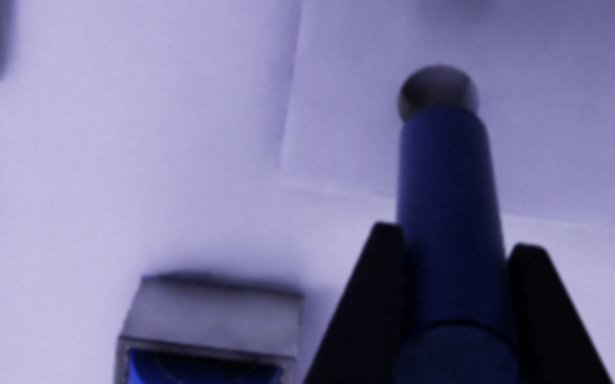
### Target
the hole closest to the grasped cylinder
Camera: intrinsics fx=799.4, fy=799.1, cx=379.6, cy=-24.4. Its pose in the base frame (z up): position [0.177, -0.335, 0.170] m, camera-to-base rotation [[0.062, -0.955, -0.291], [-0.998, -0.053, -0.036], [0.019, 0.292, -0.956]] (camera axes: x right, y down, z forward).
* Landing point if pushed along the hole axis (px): (433,87)
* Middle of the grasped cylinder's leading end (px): (443,141)
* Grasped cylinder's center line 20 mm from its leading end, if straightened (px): (456,204)
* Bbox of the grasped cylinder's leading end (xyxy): [398, 102, 488, 178]
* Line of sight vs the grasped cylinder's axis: 34°

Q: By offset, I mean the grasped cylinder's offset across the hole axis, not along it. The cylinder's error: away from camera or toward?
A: Toward the camera.

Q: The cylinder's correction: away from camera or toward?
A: Away from the camera.
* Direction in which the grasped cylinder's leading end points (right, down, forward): [0.04, -0.37, 0.93]

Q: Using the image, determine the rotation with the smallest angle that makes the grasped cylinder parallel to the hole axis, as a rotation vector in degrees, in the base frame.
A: [3, 5, 0]
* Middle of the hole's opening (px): (438,102)

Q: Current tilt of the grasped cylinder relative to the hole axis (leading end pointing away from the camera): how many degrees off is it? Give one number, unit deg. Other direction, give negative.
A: -4

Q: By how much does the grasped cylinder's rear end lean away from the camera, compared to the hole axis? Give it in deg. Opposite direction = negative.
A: 4
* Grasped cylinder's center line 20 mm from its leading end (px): (447,214)

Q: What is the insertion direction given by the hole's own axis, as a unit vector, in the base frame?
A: [0.00, 0.00, -1.00]

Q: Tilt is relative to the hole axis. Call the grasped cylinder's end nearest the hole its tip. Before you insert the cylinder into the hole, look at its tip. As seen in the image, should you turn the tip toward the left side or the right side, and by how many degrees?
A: The left side, 4 degrees

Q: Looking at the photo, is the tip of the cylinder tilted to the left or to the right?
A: To the right.

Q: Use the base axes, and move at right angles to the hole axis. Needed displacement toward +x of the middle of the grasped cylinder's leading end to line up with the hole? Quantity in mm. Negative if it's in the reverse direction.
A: -3.4

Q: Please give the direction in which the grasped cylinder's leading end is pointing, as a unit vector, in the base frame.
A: [0.09, -0.06, -0.99]
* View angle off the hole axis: 27°
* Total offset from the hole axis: 3.7 mm
